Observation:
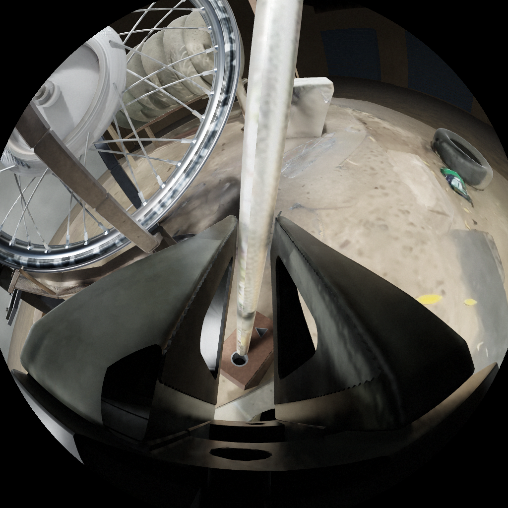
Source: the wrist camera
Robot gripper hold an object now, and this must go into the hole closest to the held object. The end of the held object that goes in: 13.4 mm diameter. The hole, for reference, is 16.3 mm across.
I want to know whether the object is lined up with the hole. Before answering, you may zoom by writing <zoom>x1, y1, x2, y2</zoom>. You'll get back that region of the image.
<zoom>190, 310, 290, 410</zoom>
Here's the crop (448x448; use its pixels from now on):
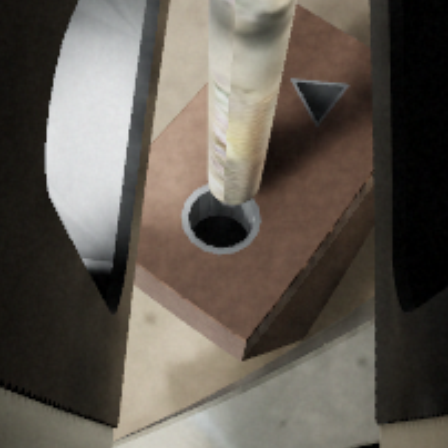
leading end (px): (234, 180)
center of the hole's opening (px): (221, 218)
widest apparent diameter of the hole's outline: 65 px
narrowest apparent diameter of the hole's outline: 58 px
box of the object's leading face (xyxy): [208, 156, 259, 204]
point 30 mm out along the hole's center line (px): (223, 176)
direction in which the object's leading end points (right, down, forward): [-0.09, 0.71, 0.70]
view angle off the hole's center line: 18°
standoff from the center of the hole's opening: 0.6 mm
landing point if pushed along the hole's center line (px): (234, 181)
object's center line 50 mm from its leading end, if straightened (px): (242, 96)
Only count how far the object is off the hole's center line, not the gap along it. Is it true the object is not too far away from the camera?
No
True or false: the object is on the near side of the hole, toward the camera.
False
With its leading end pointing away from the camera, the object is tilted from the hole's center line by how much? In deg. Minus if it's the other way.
5
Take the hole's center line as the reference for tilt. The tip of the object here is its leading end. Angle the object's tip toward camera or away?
toward
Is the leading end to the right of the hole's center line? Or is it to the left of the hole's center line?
right
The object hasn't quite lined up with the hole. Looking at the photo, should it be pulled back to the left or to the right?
It should be pulled back to the left.
